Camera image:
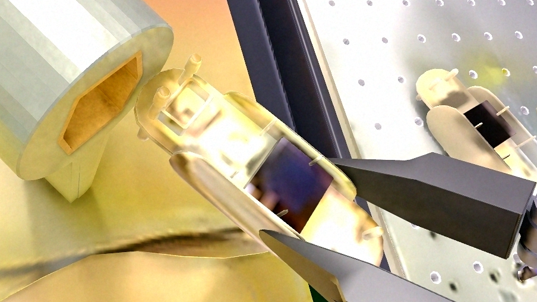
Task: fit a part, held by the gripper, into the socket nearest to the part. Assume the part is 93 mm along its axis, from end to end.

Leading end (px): [146, 82]
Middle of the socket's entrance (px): [102, 106]
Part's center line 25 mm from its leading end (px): [207, 132]
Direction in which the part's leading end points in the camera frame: [-0.77, -0.63, 0.02]
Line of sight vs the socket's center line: 74.4 deg
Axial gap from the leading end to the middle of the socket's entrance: 1 mm
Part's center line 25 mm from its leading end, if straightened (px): [203, 136]
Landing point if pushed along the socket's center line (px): [144, 80]
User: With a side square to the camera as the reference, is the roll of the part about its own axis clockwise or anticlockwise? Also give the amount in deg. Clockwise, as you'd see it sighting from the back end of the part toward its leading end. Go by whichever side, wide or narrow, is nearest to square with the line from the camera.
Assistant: 30.1 deg clockwise
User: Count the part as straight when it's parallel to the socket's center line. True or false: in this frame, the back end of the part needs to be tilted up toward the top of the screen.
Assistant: False
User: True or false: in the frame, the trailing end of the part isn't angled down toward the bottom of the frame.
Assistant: True
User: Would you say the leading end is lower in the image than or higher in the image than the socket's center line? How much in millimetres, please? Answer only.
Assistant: 15 mm higher
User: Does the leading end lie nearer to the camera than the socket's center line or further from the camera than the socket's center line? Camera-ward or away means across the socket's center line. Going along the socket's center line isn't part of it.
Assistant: Further
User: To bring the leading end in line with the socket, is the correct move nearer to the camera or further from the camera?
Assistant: Nearer
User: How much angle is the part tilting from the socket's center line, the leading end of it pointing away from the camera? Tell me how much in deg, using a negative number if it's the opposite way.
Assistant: -3.5
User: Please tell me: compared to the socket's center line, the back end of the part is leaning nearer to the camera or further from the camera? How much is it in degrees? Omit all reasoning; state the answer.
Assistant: 3.5 deg further
